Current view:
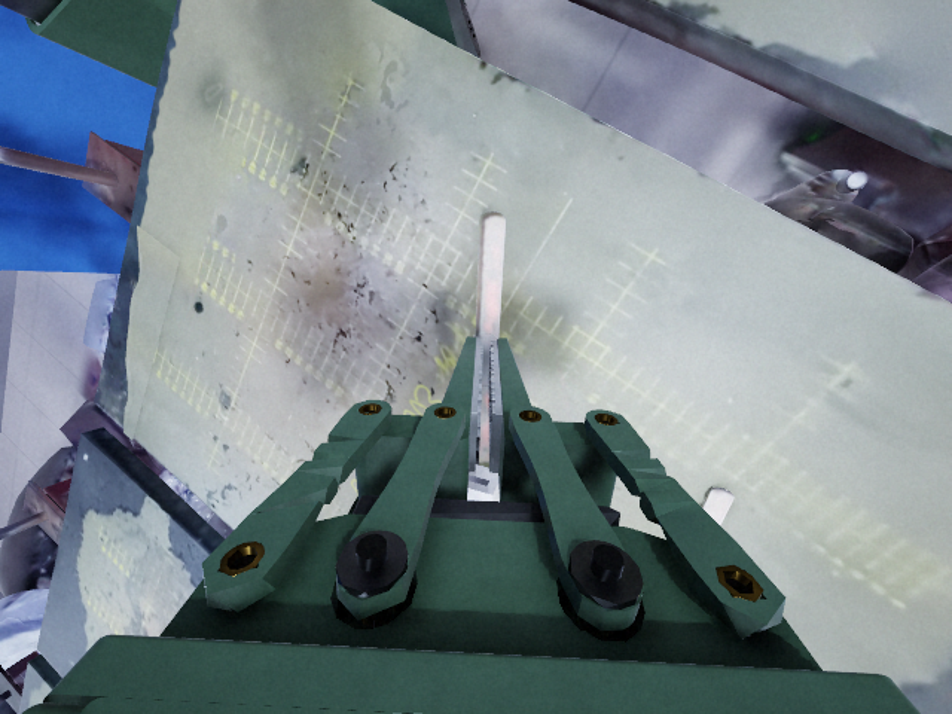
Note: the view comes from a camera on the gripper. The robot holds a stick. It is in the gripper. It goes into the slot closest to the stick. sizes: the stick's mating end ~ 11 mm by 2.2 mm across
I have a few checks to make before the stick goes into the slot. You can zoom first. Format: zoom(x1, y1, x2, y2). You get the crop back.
zoom(380, 370, 530, 520)
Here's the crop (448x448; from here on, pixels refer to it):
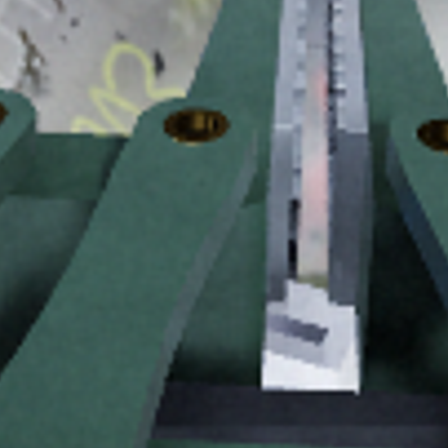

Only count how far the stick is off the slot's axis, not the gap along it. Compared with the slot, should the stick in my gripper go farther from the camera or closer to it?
It should go farther from the camera.

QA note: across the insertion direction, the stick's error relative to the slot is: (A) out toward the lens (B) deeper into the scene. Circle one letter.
A

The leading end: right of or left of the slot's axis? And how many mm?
1.8 mm right

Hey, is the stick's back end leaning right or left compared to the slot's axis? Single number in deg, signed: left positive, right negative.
-1

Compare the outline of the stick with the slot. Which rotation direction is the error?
Counterclockwise

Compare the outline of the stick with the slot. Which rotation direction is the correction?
Clockwise

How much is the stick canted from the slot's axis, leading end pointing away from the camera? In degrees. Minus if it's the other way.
-1

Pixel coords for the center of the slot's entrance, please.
(291, 327)

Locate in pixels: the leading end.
(303, 273)

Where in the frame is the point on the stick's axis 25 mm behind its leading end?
(309, 154)

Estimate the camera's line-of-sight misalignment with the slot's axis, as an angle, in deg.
48

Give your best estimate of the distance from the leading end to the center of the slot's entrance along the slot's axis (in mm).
16.4

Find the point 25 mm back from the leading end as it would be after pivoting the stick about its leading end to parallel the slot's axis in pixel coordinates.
(307, 156)

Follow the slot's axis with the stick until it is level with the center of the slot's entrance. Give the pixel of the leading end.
(300, 344)
